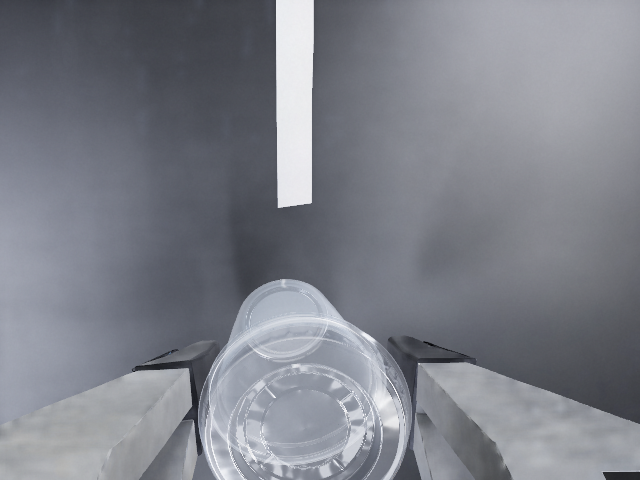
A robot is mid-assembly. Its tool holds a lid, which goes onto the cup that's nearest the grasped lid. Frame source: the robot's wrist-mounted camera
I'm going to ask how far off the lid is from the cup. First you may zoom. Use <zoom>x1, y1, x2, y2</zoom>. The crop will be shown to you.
<zoom>180, 120, 540, 480</zoom>
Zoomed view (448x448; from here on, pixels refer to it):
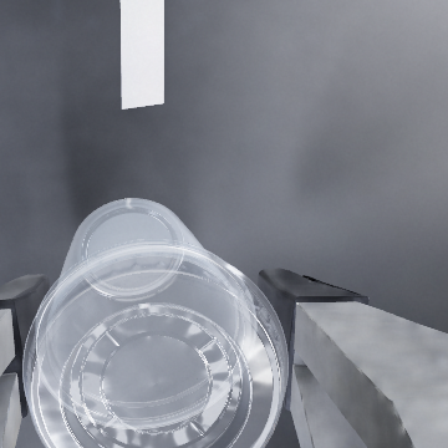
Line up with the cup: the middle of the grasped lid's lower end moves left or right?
left
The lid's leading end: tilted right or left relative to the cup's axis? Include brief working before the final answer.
Leading end at (156, 371)
10 mm back along its center line: (156, 400)
If it were straight, that would be at (163, 409)
The difference has a component of 5.1 px left
At about 6.07 px/mm, that's 5.1 / 6.07 = 0.8 mm
Its tail end leans asin(0.8 / 10) = 5° that way, so its leading end points right
Answer: right
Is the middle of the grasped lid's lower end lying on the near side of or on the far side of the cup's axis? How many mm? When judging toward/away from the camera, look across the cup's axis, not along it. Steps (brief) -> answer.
Leading end at (156, 371), cup at (147, 342)
Gap along the axis ≈ 11.8 mm
Pushed straight on, it lands at (148, 331)
Its miss has a component of 10.5 px to the near side
Scale that way ≈ 4.3 px/mm
Offset = 10.5 / 4.3 = 2.4 mm
Answer: 2.4 mm to the near side
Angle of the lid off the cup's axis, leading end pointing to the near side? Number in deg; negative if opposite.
-12
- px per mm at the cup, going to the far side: 4.3
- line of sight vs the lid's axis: 28°
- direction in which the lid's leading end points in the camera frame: [-0.03, -0.21, 0.98]
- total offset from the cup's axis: 2.5 mm
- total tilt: 13°
